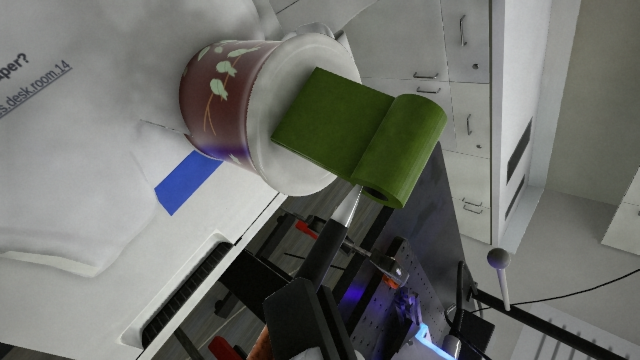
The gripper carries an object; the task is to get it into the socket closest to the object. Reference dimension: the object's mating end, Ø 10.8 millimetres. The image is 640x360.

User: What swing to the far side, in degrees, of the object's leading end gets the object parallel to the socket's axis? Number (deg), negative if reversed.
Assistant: 4.0
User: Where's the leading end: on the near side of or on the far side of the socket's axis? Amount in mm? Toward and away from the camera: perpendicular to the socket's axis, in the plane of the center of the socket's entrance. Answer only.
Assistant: 5.8 mm to the near side
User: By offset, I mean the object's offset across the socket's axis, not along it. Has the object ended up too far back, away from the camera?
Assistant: No
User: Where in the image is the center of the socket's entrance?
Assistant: (375, 193)
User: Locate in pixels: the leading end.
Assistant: (359, 185)
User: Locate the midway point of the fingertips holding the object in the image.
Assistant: (296, 293)
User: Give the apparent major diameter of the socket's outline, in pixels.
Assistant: 26
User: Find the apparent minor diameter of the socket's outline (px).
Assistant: 6
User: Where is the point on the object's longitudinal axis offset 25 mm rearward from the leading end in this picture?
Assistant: (332, 235)
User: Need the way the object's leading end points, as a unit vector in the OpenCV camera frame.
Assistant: [0.50, -0.86, 0.13]
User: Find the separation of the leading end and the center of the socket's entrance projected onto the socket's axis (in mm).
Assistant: 1.7
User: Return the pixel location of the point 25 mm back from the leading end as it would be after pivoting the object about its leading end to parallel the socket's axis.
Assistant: (332, 235)
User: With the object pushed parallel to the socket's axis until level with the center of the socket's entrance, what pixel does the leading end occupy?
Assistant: (361, 182)
